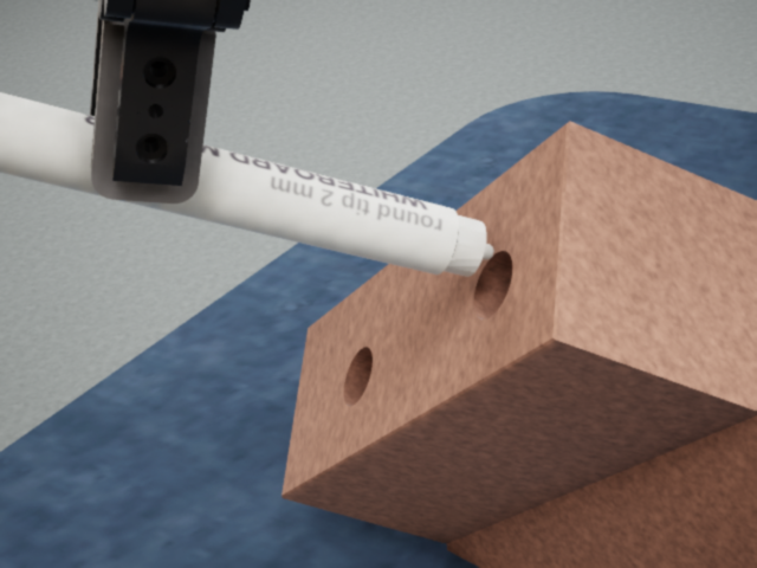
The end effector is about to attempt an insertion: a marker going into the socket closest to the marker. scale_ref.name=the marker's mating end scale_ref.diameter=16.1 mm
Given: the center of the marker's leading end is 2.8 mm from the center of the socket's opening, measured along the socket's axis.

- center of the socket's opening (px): (492, 285)
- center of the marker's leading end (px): (493, 253)
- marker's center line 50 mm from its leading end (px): (295, 205)
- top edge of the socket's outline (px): (505, 251)
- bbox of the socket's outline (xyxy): [473, 250, 512, 319]
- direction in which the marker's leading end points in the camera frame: [0.92, 0.21, 0.33]
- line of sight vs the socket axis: 64°
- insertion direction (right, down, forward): [0.88, 0.31, 0.37]
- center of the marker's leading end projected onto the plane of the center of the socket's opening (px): (503, 257)
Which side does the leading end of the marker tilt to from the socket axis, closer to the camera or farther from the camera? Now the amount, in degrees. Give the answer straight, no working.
closer, 2°
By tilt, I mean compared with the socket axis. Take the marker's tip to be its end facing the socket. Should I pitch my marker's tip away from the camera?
Yes.
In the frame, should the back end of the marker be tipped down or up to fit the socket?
up
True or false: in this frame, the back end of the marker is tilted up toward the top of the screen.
False
